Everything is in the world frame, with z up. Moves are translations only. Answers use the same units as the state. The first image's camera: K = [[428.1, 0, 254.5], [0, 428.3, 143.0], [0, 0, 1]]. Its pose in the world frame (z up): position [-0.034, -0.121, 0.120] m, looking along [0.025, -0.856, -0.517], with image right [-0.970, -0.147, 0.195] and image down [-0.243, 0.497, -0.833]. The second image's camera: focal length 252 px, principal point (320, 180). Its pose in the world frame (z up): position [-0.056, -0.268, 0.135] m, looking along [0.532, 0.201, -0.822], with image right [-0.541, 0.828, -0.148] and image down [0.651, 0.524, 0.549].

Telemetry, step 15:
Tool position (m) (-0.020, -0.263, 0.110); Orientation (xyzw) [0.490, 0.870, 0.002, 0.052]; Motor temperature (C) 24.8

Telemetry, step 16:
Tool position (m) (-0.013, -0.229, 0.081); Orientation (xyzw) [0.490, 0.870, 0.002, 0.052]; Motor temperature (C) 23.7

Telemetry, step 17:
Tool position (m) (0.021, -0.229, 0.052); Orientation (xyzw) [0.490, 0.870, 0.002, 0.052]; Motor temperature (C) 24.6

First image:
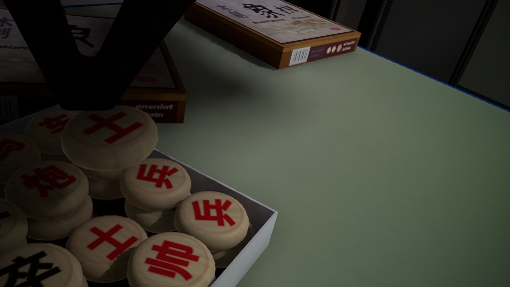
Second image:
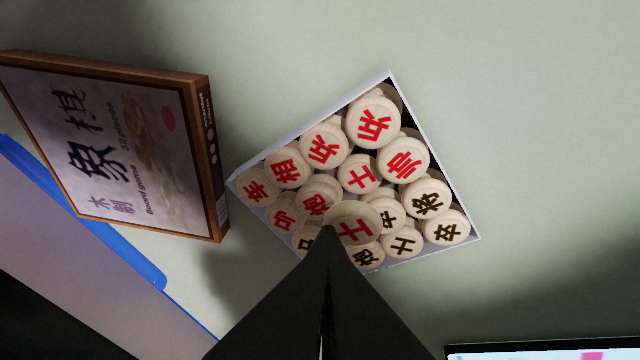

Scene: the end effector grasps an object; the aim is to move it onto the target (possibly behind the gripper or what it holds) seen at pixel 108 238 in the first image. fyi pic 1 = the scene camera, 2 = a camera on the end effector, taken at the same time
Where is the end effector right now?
(0.021, -0.229, 0.052)
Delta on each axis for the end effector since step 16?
(0.034, 0.000, -0.029)
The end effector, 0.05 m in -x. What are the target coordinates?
(-0.029, -0.229, 0.052)
